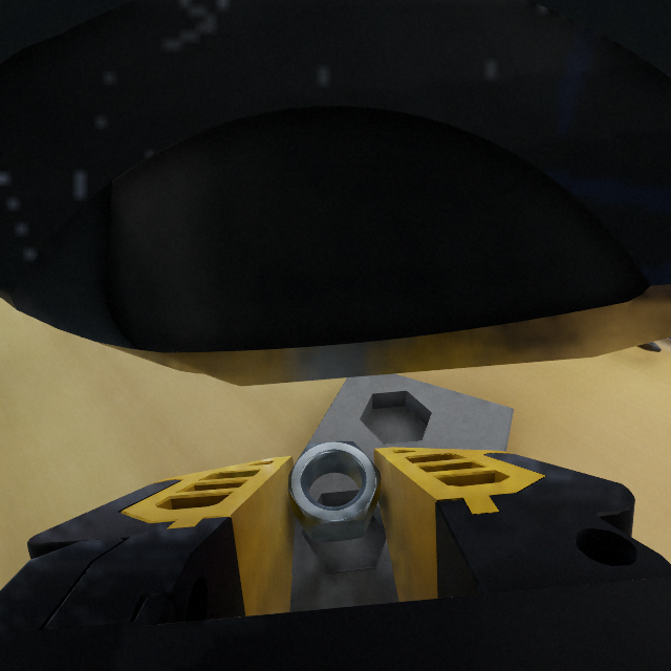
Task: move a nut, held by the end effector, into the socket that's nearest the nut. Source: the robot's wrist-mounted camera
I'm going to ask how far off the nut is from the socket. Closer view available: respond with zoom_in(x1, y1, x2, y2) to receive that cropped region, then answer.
zoom_in(230, 430, 440, 640)
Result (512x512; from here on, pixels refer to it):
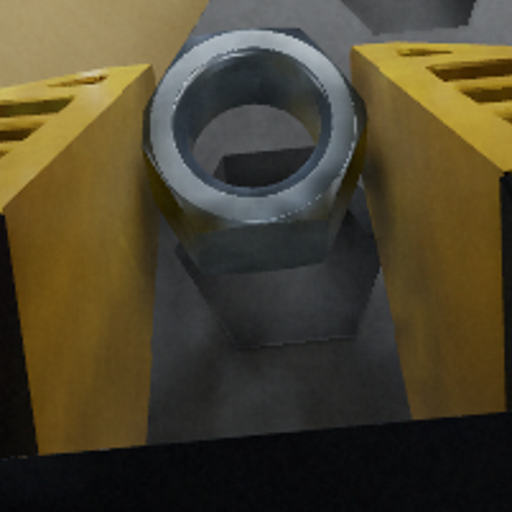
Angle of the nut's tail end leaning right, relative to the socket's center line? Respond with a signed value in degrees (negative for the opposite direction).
1
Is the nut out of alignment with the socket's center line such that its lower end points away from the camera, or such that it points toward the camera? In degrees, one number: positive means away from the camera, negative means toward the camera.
1
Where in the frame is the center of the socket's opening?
(284, 239)
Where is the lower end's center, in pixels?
(254, 171)
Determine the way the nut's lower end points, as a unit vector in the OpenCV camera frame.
[0.02, 0.74, 0.67]
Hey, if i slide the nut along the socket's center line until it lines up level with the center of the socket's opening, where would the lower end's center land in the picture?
(260, 242)
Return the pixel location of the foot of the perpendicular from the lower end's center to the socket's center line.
(281, 168)
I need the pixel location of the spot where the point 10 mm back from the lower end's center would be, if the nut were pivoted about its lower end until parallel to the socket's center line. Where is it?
(251, 123)
